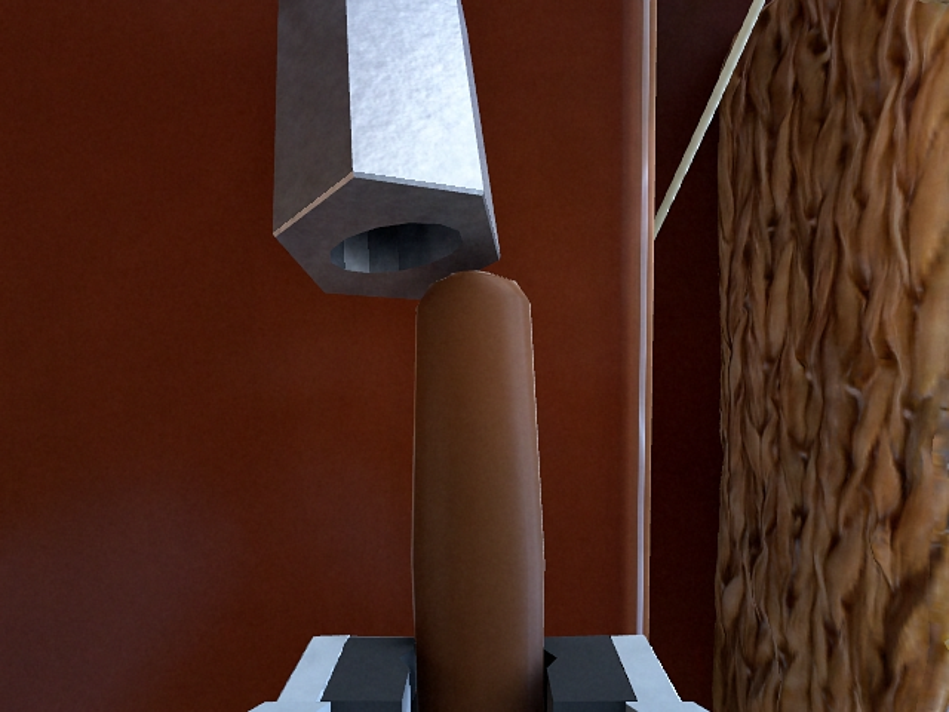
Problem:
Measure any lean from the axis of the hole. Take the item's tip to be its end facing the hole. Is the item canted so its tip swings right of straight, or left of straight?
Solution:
Right

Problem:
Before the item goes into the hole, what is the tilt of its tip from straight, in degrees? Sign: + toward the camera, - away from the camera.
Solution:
+16°

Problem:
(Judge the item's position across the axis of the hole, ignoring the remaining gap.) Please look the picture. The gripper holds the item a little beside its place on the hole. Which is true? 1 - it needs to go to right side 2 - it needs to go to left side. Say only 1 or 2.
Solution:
2

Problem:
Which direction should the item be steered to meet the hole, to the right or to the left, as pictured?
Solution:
It should be steered to the left.

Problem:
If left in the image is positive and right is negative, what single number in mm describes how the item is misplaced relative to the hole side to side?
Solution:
-10 mm

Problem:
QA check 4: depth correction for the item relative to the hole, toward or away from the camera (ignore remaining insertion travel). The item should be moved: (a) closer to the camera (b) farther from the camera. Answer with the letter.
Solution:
a

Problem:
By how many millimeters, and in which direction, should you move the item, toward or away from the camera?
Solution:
4 mm toward the camera
